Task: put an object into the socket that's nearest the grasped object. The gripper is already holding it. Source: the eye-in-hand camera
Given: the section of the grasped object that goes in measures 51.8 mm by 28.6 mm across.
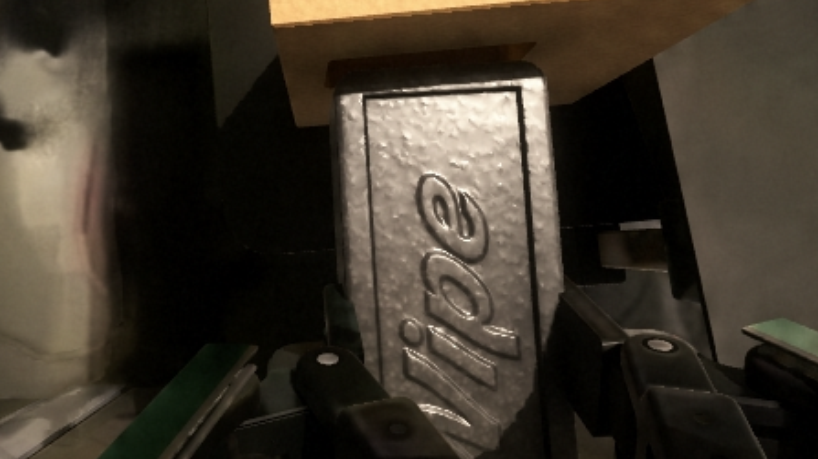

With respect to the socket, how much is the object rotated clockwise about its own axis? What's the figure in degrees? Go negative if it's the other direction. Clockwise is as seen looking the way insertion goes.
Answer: 0
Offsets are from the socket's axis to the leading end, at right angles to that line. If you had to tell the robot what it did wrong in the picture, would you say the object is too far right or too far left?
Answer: I'd say it's too far right.
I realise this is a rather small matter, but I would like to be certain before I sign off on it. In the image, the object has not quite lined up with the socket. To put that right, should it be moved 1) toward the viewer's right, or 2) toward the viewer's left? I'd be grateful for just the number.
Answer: 2
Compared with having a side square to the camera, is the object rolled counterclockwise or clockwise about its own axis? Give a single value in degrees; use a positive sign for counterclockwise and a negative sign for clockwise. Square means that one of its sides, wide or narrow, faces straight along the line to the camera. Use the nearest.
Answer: -10
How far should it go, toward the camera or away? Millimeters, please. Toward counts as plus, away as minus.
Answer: -3.9 mm
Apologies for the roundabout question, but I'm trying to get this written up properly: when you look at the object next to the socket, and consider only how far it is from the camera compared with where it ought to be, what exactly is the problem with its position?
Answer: It's too close to the camera
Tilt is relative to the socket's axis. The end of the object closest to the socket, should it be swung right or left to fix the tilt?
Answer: It should be swung left.
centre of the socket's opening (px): (423, 67)
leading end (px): (427, 75)
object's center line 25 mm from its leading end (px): (434, 171)
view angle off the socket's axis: 76 degrees
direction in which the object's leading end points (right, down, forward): [-0.05, -0.99, 0.10]
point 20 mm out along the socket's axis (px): (430, 142)
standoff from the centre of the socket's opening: 3.3 mm
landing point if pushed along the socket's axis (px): (426, 63)
